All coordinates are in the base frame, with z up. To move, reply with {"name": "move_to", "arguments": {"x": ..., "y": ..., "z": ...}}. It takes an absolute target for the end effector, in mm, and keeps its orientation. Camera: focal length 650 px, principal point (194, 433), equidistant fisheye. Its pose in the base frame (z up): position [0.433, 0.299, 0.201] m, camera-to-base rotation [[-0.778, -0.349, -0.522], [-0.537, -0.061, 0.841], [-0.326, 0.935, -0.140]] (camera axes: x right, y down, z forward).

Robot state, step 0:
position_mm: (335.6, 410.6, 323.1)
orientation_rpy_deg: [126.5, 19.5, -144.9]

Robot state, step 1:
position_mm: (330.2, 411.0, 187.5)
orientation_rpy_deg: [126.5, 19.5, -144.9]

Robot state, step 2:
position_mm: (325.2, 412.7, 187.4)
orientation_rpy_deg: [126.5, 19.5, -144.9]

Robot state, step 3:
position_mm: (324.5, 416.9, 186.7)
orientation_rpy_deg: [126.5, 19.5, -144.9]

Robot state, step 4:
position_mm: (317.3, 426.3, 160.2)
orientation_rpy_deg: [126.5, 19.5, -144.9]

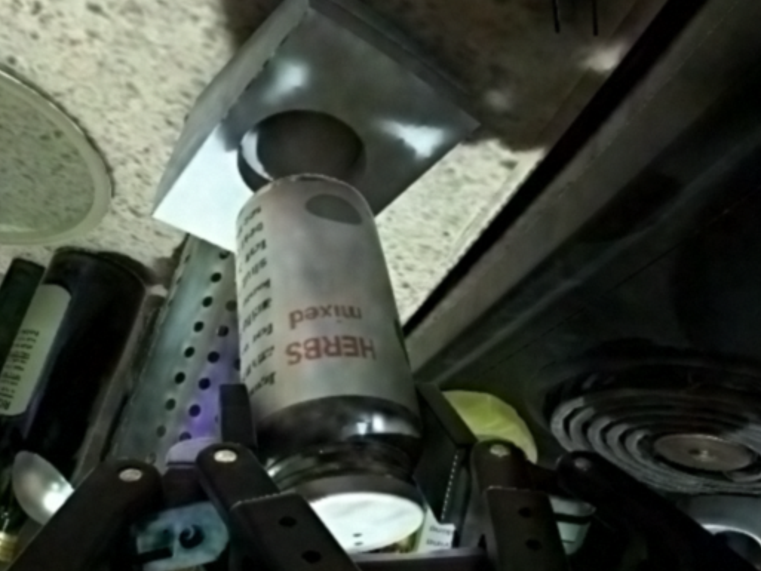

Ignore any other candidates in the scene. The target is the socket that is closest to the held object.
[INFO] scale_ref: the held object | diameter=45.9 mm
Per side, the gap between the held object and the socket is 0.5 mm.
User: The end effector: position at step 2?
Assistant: (325.2, 412.7, 187.4)
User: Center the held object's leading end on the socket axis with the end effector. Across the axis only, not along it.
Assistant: {"name": "move_to", "arguments": {"x": 317.2, "y": 426.3, "z": 160.2}}
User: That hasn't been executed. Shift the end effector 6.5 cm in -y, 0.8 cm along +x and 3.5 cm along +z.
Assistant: {"name": "move_to", "arguments": {"x": 325.3, "y": 361.3, "z": 195.2}}
